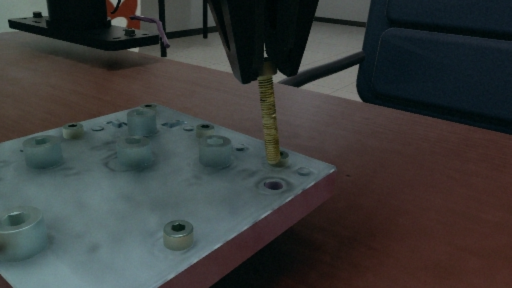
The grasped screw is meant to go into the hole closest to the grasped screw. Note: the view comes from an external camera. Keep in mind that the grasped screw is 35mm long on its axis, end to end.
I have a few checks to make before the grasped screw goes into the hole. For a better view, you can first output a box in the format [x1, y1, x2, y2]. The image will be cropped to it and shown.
[190, 70, 350, 230]
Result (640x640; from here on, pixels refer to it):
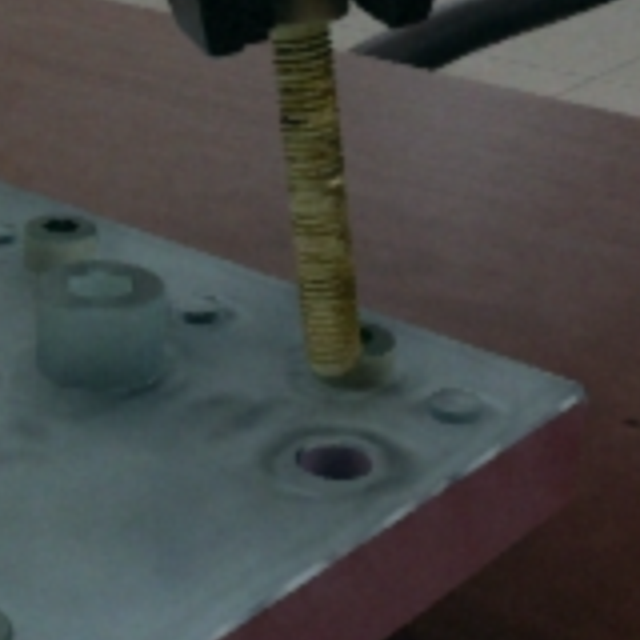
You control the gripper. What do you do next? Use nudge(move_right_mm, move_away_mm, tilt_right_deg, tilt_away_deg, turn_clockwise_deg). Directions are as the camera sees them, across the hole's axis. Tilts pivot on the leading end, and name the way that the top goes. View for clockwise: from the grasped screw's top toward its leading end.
nudge(0.6, 0.6, 9, -2, 0)
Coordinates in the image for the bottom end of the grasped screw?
x=335, y=367
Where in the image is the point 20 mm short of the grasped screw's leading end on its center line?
x=312, y=140
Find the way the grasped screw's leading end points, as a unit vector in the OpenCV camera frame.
[0.11, 0.93, 0.34]
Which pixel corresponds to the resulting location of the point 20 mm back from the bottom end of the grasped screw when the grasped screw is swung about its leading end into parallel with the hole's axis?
x=350, y=143
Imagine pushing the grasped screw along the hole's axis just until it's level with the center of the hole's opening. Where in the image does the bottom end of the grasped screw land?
x=329, y=462
